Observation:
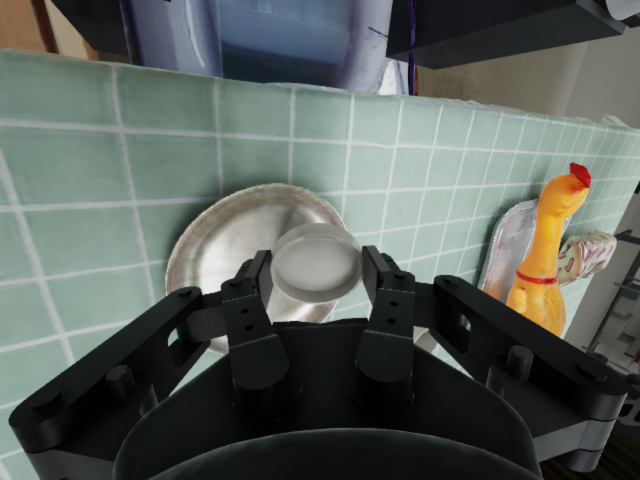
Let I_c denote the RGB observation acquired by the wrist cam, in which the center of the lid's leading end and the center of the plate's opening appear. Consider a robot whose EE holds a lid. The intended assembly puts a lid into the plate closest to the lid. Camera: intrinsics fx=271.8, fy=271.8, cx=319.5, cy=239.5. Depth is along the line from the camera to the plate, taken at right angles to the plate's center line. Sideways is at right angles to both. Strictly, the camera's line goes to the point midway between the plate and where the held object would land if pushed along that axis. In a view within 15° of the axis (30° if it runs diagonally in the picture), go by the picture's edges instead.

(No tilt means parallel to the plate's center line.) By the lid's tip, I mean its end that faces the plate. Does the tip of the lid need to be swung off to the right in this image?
No.
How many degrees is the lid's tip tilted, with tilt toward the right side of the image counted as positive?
29°
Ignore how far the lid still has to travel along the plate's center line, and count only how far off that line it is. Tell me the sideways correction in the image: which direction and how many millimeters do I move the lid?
Left, 28 mm
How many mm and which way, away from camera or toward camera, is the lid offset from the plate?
17 mm toward the camera.
